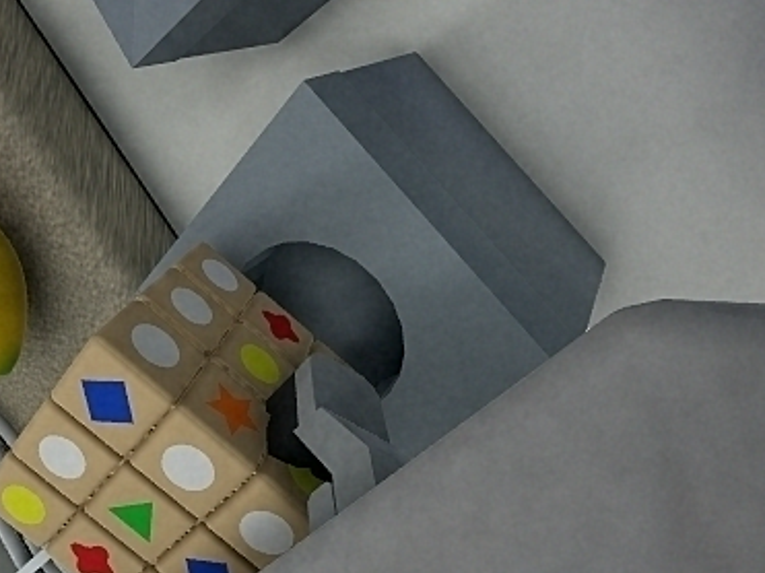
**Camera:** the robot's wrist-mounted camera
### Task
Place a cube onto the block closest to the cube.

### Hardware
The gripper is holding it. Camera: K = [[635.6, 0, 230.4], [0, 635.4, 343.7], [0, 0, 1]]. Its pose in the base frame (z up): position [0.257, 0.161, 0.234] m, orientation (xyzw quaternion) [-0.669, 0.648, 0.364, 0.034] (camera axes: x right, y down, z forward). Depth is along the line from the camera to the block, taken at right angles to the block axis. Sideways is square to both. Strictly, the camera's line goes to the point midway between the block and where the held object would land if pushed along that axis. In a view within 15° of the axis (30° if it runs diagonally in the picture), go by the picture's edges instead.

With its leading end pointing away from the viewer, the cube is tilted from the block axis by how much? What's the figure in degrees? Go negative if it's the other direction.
+11
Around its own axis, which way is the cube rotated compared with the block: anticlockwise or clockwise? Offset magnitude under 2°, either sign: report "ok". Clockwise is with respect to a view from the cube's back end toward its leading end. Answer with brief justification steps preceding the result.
Across its leading end, its midline runs from [145, 311] to [303, 444]
Matched to the block, that would run from [149, 307] to [298, 448]
So it's rolled about 4° anticlockwise
Answer: anticlockwise
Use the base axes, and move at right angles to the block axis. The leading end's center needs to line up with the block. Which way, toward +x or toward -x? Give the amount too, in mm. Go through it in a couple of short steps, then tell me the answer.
Move toward the bottom of the picture ≈ 6.5 mm, along [-0.71, -0.71, 0.00]
Move away from the viewer ≈ -19.1 mm, along [-0.71, 0.71, 0.00]
x: 6.5 × -0.71 + -19.1 × -0.71 = 8.9 mm
Answer: +x, 8.9 mm
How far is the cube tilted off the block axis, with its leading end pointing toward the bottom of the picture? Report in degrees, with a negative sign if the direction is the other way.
-10
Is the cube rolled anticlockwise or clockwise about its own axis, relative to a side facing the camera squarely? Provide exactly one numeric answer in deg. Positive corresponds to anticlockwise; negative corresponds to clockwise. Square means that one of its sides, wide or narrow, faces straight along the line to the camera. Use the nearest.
-9
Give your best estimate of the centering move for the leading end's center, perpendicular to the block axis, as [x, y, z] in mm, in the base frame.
[8.9, -18.1, 0.0]
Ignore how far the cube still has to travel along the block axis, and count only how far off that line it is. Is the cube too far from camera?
Yes
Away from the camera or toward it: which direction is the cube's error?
Away from the camera.
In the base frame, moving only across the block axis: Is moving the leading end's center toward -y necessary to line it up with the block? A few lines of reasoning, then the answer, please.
Move toward the bottom of the picture ≈ 6.5 mm, along [-0.71, -0.71, 0.00]
Move away from the viewer ≈ -19.1 mm, along [-0.71, 0.71, 0.00]
y: 6.5 × -0.71 + -19.1 × 0.71 = -18.2 mm
Answer: yes
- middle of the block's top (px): [310, 334]
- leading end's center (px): [225, 378]
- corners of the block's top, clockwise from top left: [304, 78], [575, 386], [314, 515], [128, 298]
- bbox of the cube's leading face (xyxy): [97, 237, 373, 495]
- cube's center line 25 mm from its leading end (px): [193, 428]
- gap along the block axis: 17.0 mm
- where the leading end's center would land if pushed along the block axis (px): [256, 351]
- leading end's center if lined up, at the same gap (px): [280, 361]
